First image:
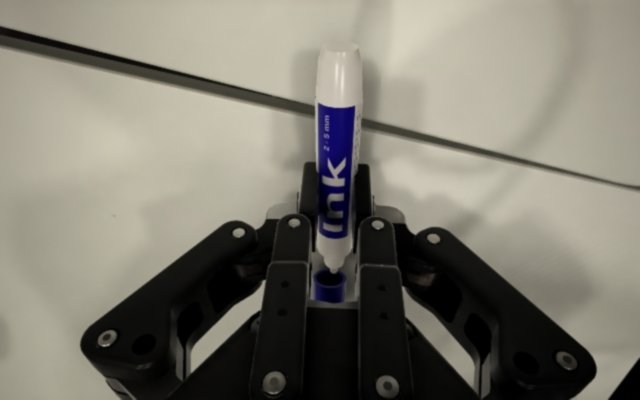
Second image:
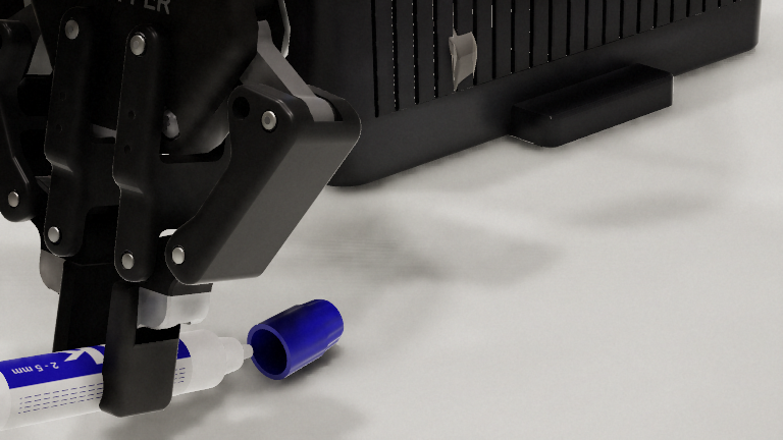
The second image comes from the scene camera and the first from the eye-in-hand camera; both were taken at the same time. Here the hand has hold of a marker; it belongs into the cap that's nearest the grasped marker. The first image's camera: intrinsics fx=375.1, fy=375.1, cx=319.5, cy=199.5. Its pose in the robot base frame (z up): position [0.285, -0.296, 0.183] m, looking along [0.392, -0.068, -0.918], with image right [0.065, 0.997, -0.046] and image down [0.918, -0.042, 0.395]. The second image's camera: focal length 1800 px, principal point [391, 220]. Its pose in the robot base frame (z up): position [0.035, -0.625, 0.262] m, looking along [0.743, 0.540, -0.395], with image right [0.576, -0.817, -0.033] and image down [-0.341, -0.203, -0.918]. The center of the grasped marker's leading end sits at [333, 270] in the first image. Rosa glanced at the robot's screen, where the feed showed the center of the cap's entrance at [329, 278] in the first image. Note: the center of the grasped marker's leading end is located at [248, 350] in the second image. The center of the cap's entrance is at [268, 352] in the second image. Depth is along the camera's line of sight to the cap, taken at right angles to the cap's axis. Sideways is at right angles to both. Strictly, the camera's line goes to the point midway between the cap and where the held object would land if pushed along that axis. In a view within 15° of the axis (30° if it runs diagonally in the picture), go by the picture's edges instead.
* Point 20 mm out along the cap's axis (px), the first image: [330, 246]
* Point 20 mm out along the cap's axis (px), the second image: [222, 377]
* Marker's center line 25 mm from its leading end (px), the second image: [189, 361]
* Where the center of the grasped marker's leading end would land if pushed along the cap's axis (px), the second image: [263, 342]
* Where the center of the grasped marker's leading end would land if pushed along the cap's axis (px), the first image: [333, 280]

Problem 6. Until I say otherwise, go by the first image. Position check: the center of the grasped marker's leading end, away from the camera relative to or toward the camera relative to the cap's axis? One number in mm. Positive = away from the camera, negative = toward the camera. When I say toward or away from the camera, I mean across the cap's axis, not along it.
-2.5

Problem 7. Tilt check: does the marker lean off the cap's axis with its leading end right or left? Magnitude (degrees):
0 degrees

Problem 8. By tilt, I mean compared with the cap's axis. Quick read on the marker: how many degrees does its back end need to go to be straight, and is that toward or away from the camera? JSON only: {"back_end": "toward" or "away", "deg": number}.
{"back_end": "away", "deg": 16}

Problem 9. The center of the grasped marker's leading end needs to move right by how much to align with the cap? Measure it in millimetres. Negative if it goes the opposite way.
-2.0

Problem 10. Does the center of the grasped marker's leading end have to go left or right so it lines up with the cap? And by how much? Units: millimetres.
Left, 2.0 mm

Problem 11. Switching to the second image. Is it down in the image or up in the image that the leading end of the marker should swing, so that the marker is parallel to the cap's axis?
Up

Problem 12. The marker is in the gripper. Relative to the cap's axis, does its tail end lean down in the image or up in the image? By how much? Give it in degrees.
Up, 13 degrees
